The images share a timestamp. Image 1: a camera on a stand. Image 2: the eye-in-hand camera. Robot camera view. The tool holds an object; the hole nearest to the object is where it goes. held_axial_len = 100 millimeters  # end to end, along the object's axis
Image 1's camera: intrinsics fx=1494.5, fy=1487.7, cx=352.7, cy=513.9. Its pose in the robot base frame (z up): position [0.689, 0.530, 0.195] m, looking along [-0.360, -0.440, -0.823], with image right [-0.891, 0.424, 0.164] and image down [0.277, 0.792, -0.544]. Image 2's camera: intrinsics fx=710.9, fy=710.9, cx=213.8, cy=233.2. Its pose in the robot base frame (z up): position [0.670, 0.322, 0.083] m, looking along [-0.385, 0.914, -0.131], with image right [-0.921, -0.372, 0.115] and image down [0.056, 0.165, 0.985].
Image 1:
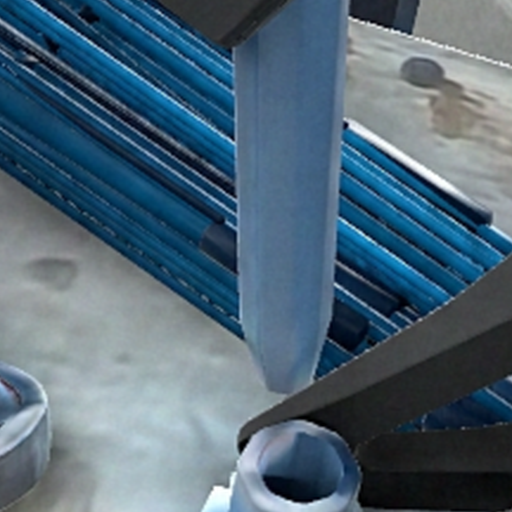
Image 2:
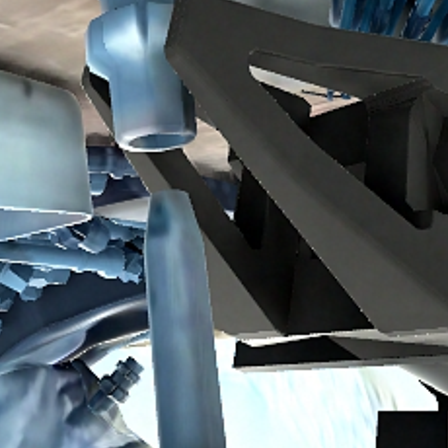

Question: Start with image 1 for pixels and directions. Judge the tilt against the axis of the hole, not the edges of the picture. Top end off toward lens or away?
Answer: away
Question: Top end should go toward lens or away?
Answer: toward
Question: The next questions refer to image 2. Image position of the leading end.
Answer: (168, 196)
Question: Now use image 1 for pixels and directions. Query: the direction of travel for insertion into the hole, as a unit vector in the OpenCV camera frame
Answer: [-0.16, 0.54, 0.82]
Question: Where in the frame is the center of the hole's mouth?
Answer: (300, 467)
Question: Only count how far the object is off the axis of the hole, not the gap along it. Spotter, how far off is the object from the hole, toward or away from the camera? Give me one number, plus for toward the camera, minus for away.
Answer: -4.3 mm
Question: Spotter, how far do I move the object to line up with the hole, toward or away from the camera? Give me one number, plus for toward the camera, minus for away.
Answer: +4.3 mm
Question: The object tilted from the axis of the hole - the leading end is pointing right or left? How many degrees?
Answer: Right, 7 degrees
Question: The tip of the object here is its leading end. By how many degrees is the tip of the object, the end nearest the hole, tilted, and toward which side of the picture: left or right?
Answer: 7° to the right
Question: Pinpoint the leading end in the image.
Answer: (285, 373)
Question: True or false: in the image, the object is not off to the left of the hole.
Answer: False
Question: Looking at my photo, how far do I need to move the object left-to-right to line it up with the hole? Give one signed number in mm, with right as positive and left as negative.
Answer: +4.2 mm
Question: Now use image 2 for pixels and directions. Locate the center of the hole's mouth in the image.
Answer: (157, 141)
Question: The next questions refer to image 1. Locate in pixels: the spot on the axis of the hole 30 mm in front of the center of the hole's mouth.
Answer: (339, 304)
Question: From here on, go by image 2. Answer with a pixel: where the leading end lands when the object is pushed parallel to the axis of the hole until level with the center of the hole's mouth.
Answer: (161, 131)
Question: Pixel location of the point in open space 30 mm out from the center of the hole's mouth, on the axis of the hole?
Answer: (174, 302)
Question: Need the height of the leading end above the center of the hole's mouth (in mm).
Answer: 11.7 mm
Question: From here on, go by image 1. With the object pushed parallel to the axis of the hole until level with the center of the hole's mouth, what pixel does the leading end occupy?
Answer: (273, 432)
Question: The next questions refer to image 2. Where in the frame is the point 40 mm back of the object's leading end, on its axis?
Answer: (191, 432)
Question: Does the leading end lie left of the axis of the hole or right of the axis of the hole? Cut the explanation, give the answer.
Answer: Right
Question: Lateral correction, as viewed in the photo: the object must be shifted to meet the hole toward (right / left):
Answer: Left
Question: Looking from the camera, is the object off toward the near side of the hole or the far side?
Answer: Near side
